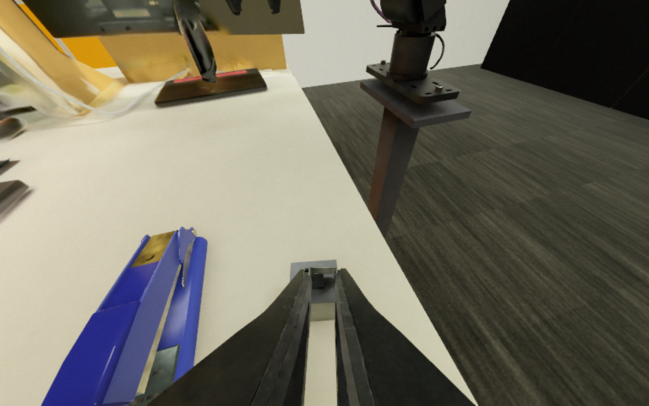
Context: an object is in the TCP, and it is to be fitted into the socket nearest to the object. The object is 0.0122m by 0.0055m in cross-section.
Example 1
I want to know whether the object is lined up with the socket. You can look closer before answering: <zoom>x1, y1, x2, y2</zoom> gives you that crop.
<zoom>270, 210, 380, 320</zoom>
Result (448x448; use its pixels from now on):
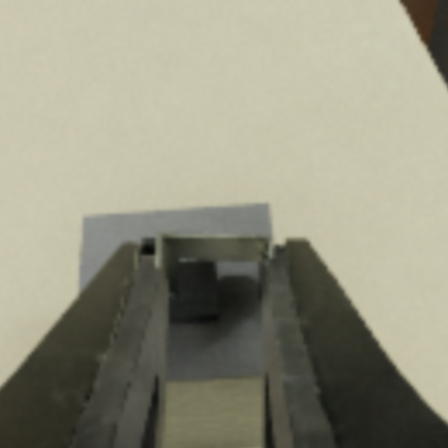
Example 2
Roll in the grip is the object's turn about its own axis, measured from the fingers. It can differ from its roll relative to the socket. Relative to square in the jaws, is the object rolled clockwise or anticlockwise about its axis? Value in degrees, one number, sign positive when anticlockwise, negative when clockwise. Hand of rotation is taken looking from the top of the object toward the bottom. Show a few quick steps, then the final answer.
Across its bottom, its midline runs from [176, 276] to [262, 279]
Square in the fingers, that would run from [176, 277] to [262, 278]
So it's rolled about 1° clockwise
Answer: -1
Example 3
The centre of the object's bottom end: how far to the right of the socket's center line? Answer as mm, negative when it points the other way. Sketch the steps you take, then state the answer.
Bottom at [219, 277], socket at [162, 293]
Gap along the axis ≈ 3.2 mm
Pushed straight in, it lands at [220, 287]
Its miss has a component of 58.1 px to the right
Scale that way ≈ 6.99 px/mm
Offset = 58.1 / 6.99 = 8.3 mm
Answer: 8.3
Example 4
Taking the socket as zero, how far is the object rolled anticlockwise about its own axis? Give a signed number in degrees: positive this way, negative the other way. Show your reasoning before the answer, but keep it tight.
Across its bottom, its midline runs from [176, 276] to [262, 279]
Matched to the socket, that would run from [176, 281] to [262, 274]
So it's rolled about 6° clockwise
Answer: -6
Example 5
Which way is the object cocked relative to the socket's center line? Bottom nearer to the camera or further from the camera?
further
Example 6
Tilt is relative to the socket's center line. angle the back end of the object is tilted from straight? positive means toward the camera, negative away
+21°
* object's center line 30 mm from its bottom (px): [214, 264]
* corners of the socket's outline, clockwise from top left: [108, 266], [215, 259], [218, 321], [106, 329]
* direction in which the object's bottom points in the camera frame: [0.01, 0.39, 0.92]
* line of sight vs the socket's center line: 23 degrees
